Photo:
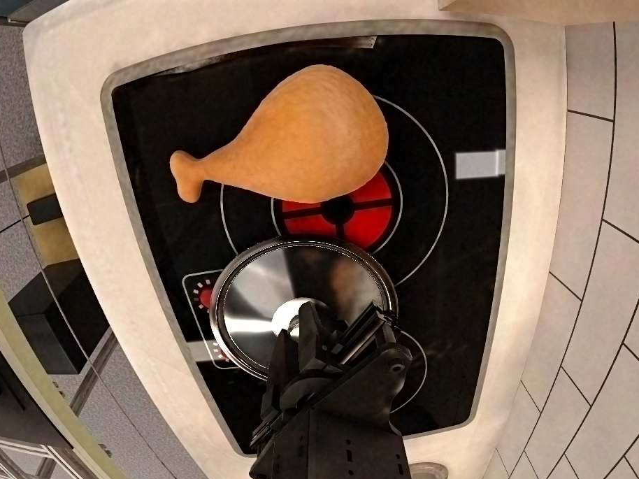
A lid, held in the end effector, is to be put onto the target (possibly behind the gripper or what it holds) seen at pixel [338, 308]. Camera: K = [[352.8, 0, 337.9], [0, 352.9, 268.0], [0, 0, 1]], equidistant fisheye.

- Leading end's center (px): x=303, y=318
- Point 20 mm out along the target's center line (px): x=342, y=331
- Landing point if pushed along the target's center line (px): x=303, y=313
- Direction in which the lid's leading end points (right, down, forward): [-0.10, -0.48, 0.87]

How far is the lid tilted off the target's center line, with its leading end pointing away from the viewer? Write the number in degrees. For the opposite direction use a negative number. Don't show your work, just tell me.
-1
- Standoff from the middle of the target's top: 4 mm

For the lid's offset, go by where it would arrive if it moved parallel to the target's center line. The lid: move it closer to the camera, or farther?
Closer

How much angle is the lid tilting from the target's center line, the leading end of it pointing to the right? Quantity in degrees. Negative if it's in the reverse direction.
-1

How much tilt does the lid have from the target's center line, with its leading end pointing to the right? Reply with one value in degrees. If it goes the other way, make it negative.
-1

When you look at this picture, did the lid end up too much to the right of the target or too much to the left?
left

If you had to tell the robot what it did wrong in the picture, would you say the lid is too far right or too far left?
I'd say it's too far left.
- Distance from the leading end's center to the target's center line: 19 mm
